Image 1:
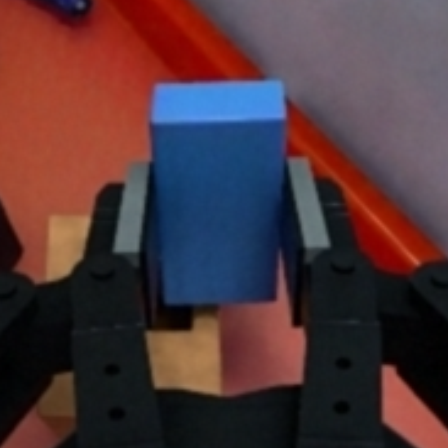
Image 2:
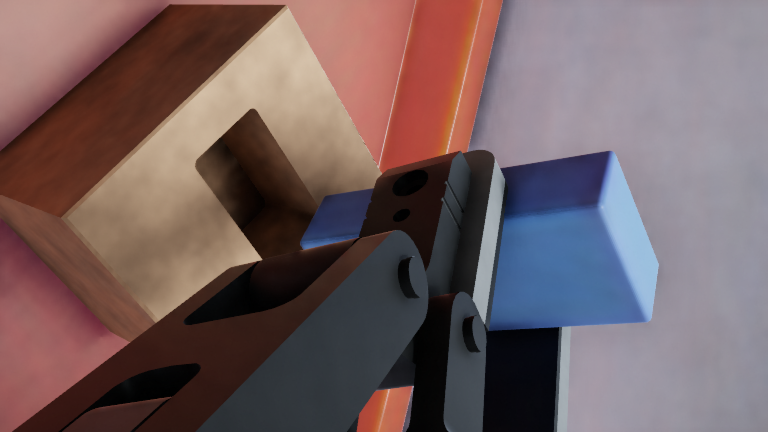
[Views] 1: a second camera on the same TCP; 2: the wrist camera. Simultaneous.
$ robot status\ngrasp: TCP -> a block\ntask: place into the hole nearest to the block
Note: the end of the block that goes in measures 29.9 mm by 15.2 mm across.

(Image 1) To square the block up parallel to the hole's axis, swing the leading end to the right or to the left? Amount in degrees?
3° left
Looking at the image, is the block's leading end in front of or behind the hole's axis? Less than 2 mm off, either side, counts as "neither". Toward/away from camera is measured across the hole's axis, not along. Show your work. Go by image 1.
Image 1: leading end at (220, 284), hole at (135, 302)
Image 2: leading end at (344, 268), hole at (264, 194)
Let g be the gap along the axis, d the offset away from image 1's camera, and s the offset to the right in image 1
s ≈ 23.2 mm
In image 1 it looks 0.7 mm out along the axis: 0.33 g + 0.93 d - 0.16 s = 0.7
In image 2 it looks 19.7 mm out along the axis: 0.62 g + 0.45 d + 0.64 s = 19.7
Solving: g = 5.9 mm, d = 2.6 mm
Answer: behind
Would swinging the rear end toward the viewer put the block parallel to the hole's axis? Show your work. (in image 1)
If it were straight, the block would be seen about 20° from end-on
It's seen about 42° from end-on
Its rear end leans 42 - 20 = 22° away from the viewer, so its leading end points toward the viewer
Answer: yes
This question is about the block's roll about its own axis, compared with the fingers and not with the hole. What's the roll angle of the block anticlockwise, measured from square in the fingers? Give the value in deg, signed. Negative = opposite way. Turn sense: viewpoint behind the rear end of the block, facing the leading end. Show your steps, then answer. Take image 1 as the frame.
Across its leading end, its midline runs from (165, 285) to (276, 282)
Square in the fingers, that would run from (165, 286) to (276, 282)
So it's rolled about 0°
Answer: 0
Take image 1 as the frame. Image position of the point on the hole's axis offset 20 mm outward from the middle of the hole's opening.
(130, 276)
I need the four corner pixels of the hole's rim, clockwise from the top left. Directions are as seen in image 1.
(78, 273), (192, 273), (193, 331), (76, 330)
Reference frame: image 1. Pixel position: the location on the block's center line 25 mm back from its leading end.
(218, 217)
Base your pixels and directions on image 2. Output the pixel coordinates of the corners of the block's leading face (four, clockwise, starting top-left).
(322, 192), (385, 289), (365, 341), (296, 243)
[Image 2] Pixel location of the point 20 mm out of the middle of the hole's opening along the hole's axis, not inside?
(331, 210)
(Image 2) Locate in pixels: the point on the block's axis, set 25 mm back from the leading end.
(450, 254)
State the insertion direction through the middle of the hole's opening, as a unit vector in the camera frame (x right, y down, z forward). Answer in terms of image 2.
[-0.70, -0.17, 0.69]
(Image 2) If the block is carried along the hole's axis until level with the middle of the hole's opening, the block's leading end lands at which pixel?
(325, 262)
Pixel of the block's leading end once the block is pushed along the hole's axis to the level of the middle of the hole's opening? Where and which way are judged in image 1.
(219, 292)
